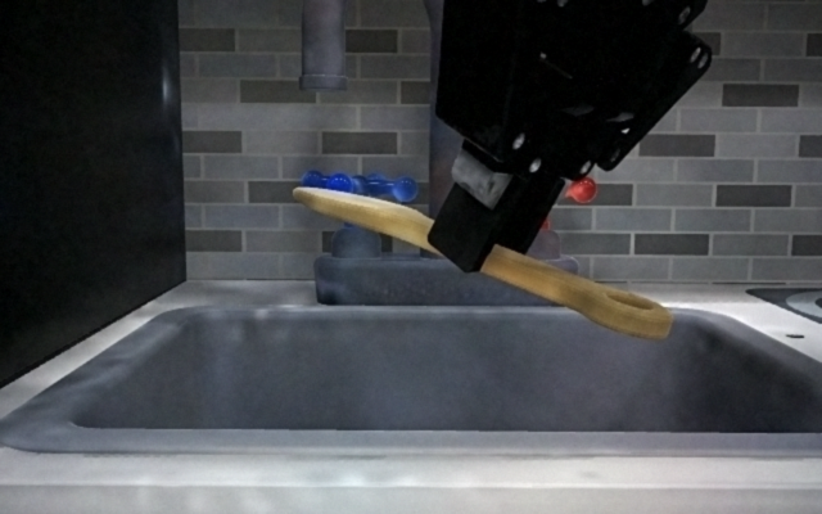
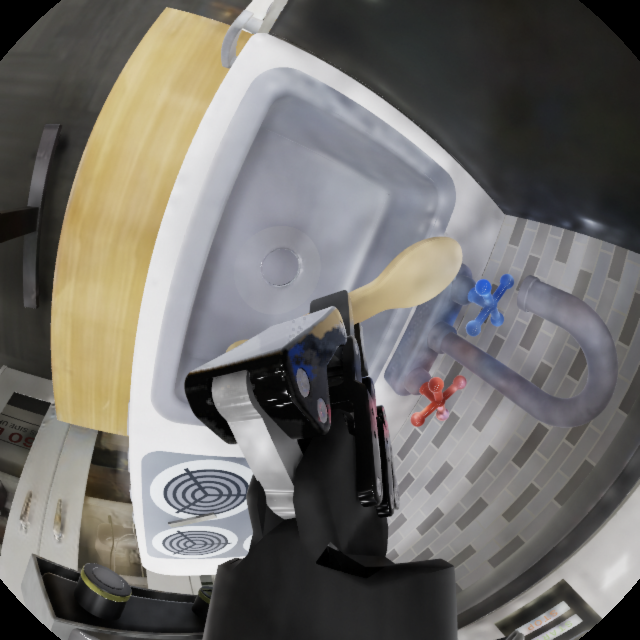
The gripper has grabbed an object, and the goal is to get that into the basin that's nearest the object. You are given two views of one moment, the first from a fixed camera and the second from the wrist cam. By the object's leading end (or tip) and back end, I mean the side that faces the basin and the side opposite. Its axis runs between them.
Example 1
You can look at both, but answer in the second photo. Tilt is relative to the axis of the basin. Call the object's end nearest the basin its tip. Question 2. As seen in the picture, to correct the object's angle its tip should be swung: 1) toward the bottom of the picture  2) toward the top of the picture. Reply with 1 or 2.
1

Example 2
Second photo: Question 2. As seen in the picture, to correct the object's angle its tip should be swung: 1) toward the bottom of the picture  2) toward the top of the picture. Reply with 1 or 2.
1

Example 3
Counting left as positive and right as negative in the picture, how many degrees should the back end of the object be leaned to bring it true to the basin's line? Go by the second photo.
-10°

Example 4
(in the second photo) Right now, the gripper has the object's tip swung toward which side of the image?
Right

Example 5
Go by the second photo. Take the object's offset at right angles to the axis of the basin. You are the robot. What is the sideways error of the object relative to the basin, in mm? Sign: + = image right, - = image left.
+2.3 mm

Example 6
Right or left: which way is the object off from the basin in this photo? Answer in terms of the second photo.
It's off to the right.
